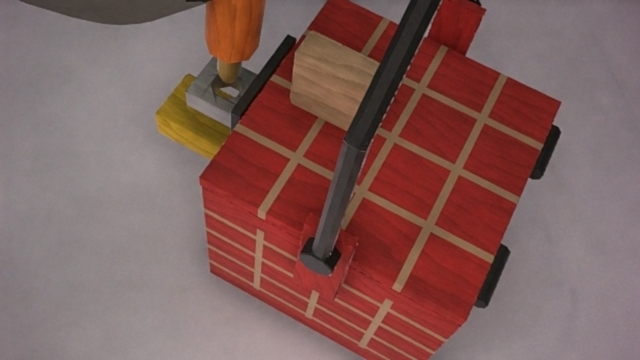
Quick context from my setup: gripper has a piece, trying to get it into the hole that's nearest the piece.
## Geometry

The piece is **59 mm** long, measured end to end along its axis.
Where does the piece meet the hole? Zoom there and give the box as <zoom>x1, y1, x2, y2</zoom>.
<zoom>170, 0, 300, 130</zoom>
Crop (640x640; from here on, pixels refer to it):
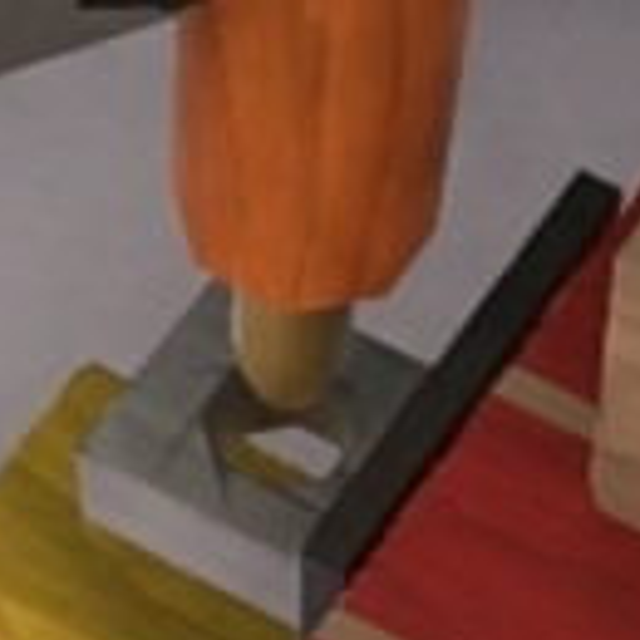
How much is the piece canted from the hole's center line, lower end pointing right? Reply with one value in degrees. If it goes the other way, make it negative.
-4.1
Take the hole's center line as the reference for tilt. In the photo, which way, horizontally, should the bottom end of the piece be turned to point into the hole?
Right
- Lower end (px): (285, 388)
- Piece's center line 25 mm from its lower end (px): (315, 92)
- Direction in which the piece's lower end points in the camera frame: [-0.17, 0.47, 0.87]
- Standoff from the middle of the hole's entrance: 3.2 mm
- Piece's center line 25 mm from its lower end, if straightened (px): (279, 90)
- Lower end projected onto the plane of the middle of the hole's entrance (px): (286, 422)
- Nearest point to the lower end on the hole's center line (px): (283, 386)
